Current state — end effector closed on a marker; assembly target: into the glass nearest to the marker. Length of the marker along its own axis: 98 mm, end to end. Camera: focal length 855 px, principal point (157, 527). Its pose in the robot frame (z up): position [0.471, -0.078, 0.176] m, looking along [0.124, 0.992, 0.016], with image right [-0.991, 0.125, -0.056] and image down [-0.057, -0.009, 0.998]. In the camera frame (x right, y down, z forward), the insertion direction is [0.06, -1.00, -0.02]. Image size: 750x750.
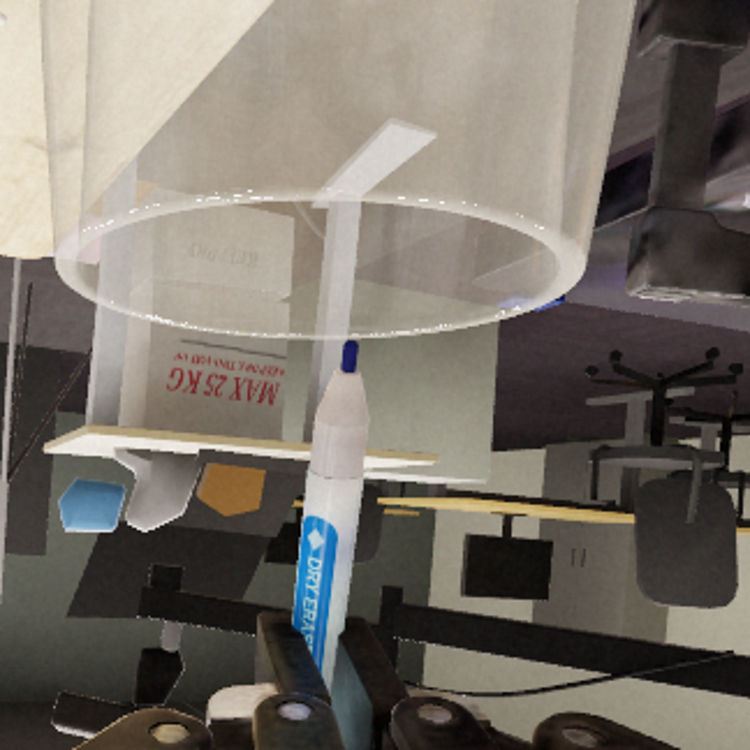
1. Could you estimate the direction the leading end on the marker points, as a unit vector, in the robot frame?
[-0.02, -0.44, -0.90]
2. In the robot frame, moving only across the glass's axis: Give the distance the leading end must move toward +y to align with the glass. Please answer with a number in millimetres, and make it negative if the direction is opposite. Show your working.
Move to the right ≈ -7.5 mm, along [-1.00, -0.06, 0.00]
Move further from the camera ≈ -3.2 mm, along [-0.06, 1.00, 0.00]
y: -7.5 × -0.06 + -3.2 × 1.0 = -2.8 mm
So: -2.8
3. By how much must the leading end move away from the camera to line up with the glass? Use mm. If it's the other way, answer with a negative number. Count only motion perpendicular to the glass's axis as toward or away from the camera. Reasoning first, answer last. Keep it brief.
Leading end at (351, 340), glass at (306, 287)
Gap along the axis ≈ 7.4 mm
Pushed straight in, it lands at (354, 293)
Its miss has a component of 5.5 px further from the camera
Scale that way ≈ 1.71 px/mm
Offset = 5.5 / 1.71 = 3.2 mm
So: -3.2
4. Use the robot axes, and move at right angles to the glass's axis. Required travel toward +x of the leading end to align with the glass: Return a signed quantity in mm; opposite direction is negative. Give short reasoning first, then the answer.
Move to the right ≈ -7.5 mm, along [-1.00, -0.06, 0.00]
Move further from the camera ≈ -3.2 mm, along [-0.06, 1.00, 0.00]
x: -7.5 × -1.0 + -3.2 × -0.06 = 7.7 mm
So: 7.7
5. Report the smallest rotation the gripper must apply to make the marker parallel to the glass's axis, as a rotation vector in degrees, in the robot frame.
[26, -1, 0]
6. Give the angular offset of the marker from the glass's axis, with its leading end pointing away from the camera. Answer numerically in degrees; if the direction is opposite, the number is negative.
-26
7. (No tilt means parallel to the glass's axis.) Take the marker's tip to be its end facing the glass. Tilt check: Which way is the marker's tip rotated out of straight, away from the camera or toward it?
The tip is rotated 26° toward the camera.
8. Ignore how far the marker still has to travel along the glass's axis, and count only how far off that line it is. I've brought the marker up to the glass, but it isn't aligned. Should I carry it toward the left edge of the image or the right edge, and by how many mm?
The left edge, 7.5 mm
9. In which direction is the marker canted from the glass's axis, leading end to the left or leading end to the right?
Right
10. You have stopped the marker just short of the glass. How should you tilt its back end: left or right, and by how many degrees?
Right, 3°
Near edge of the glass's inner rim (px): (302, 202)
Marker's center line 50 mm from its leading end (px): (320, 608)
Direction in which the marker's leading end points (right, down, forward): [0.01, -0.89, -0.45]
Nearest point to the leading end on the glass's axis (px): (303, 334)
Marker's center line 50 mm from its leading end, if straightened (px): (332, 654)
